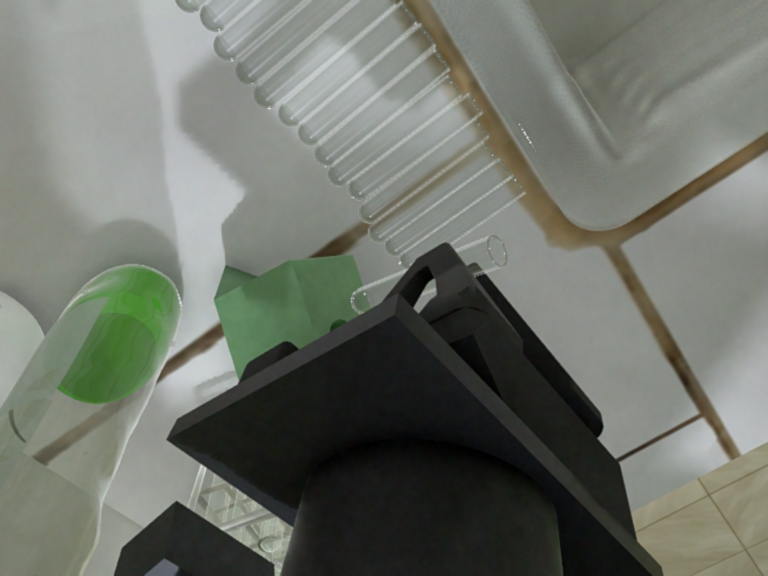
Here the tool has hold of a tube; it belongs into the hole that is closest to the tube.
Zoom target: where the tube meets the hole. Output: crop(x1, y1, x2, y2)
crop(280, 210, 430, 360)
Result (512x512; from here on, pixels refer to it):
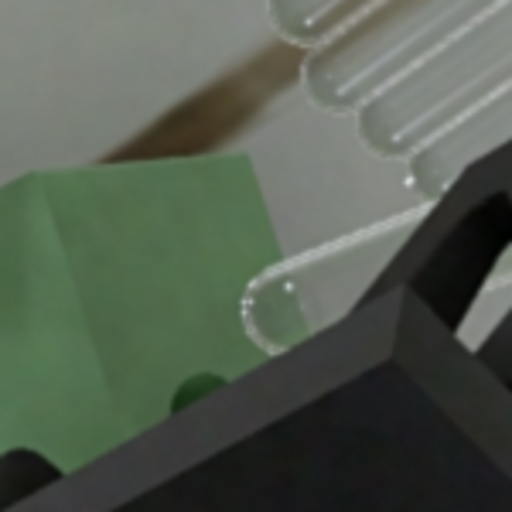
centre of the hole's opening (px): (218, 439)
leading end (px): (258, 321)
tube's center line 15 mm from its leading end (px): (342, 290)
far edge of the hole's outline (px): (259, 421)
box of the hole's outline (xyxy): [170, 373, 265, 506]
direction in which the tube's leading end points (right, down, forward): [-0.69, 0.27, 0.67]
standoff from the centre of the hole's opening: 0.010 m
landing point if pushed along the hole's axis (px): (197, 347)

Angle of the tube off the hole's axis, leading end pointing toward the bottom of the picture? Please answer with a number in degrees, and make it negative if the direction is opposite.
-2

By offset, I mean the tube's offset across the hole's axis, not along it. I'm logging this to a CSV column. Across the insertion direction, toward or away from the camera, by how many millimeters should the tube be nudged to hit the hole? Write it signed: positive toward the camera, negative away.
3

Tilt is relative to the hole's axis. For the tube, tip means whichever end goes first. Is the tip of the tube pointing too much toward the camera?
No

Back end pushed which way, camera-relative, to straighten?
Away from the camera.
